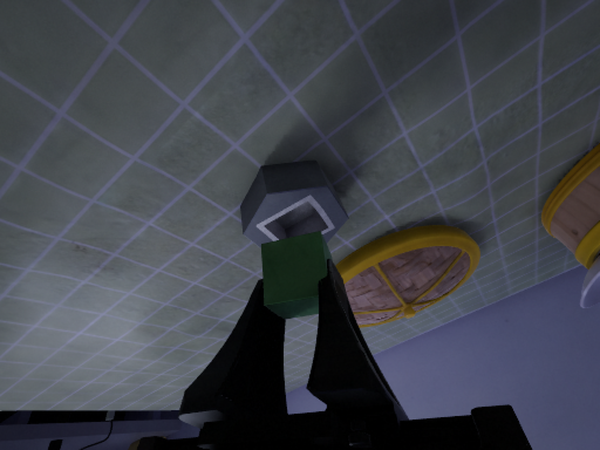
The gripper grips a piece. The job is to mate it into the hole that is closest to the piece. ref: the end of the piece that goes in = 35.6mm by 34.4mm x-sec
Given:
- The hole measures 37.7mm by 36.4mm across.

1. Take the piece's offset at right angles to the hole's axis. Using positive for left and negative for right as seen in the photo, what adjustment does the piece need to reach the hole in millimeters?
-3.6 mm
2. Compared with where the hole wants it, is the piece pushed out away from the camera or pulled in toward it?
Pulled in
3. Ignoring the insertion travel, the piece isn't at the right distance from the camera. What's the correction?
Move it farther from the camera.
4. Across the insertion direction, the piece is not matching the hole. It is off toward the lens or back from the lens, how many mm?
Toward the lens, 20.2 mm.
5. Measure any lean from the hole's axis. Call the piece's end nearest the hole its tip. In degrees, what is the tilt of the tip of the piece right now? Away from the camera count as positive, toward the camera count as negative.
-9°
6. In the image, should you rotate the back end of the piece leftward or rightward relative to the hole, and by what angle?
Rightward, 9°
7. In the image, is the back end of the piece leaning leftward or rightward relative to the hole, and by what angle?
Leftward, 9°
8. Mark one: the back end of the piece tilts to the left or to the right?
left
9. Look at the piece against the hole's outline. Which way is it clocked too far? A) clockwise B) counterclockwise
A
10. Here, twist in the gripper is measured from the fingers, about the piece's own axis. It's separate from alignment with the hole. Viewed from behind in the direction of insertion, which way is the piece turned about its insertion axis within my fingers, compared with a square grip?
Clockwise
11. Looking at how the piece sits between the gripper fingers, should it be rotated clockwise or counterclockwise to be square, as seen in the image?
Counterclockwise
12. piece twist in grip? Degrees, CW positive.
+9°
